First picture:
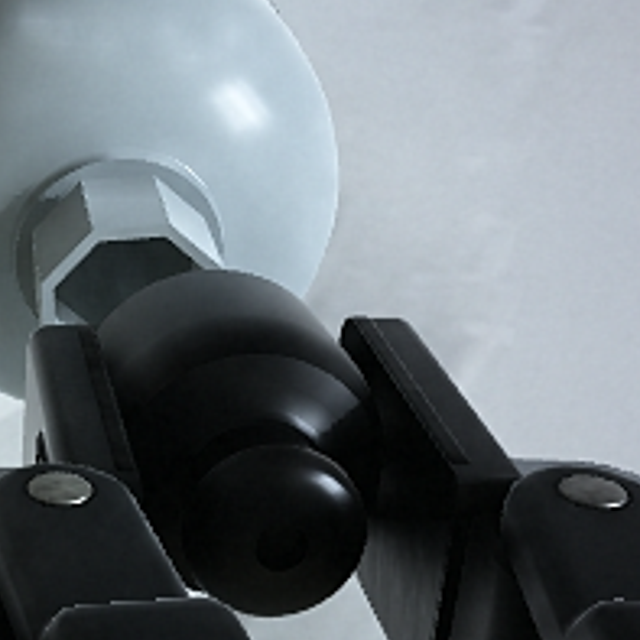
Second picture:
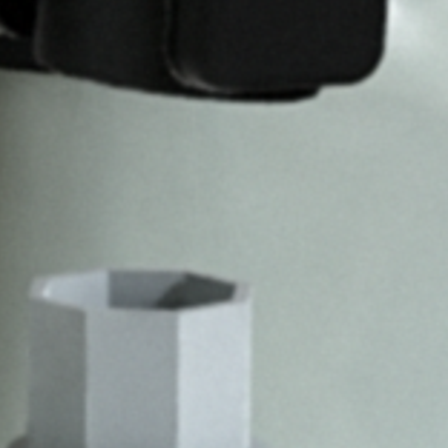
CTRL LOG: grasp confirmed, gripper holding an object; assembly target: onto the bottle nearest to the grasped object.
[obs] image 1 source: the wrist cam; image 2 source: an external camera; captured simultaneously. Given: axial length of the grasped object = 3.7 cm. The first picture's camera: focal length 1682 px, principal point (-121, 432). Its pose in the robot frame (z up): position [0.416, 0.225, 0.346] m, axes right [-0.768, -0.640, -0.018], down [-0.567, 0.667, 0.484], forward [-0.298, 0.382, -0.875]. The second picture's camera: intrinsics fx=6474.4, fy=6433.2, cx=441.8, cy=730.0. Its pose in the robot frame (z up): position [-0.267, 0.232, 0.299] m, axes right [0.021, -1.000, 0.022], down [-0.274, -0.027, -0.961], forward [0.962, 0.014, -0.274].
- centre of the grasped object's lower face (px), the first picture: (203, 392)
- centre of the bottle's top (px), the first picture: (133, 311)
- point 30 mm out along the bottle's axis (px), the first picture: (167, 438)
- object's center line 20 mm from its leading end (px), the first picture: (241, 469)
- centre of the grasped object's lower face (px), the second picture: (177, 81)
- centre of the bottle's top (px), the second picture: (140, 289)
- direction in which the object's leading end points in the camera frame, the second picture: [-0.12, 0.97, 0.22]
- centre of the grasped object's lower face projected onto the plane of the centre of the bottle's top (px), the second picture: (174, 298)
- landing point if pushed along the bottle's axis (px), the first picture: (175, 307)
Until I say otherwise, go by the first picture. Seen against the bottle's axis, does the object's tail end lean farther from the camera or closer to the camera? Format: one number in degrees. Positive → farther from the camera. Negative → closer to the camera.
-6
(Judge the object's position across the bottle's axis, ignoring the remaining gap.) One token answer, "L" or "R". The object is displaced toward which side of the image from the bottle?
R
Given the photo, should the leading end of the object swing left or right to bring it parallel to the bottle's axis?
right
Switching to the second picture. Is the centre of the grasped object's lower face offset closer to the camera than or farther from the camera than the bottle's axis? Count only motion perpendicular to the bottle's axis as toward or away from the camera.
closer
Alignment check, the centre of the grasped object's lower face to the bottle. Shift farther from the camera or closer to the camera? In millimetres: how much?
4 mm farther
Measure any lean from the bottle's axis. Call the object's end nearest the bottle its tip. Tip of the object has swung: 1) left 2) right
1
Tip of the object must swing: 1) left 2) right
2
